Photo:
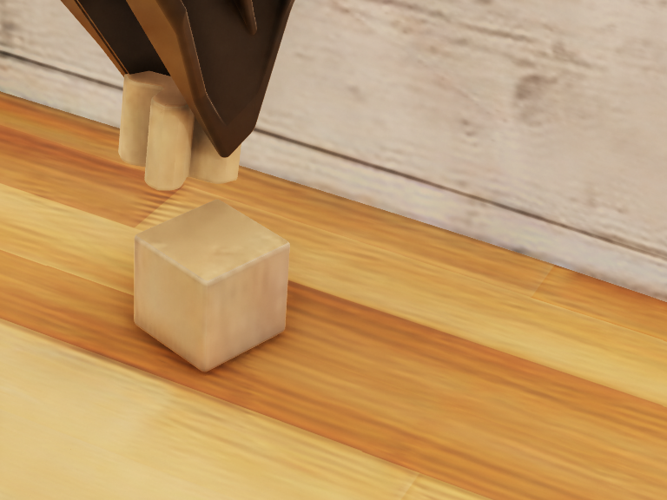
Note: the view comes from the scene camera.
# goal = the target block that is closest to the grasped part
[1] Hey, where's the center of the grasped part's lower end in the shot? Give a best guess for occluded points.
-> [176, 168]
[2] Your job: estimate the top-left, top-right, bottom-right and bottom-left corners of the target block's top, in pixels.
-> [131, 233], [217, 195], [292, 240], [206, 282]
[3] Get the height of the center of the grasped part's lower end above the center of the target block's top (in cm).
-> 1.18 cm
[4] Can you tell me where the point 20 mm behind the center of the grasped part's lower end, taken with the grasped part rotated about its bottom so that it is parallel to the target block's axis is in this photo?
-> [177, 102]
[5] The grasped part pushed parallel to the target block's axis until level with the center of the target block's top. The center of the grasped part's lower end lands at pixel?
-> [175, 205]
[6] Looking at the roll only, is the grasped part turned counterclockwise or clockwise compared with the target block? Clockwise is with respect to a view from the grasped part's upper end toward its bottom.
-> Clockwise
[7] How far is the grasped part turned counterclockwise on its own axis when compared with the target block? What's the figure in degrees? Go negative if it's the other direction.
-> -14
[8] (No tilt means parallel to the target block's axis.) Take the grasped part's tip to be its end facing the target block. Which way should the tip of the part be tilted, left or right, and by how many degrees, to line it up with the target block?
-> Right, 4 degrees
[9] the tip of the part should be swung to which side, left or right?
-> right
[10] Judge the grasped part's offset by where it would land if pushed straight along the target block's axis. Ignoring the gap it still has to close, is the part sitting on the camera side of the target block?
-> No
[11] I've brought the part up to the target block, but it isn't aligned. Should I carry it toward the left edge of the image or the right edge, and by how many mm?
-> The right edge, 10.0 mm
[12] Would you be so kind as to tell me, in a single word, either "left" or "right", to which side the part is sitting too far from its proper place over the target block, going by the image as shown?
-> left
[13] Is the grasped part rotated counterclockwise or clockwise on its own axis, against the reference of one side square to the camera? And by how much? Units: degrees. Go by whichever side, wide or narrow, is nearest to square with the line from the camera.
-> Counterclockwise, 29°
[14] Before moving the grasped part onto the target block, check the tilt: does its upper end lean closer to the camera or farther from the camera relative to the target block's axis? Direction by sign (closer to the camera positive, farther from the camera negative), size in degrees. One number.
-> -5
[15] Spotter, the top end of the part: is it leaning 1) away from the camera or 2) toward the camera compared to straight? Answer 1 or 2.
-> 1
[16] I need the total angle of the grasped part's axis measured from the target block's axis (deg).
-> 6°
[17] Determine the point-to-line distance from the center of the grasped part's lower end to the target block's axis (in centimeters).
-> 1.86 cm
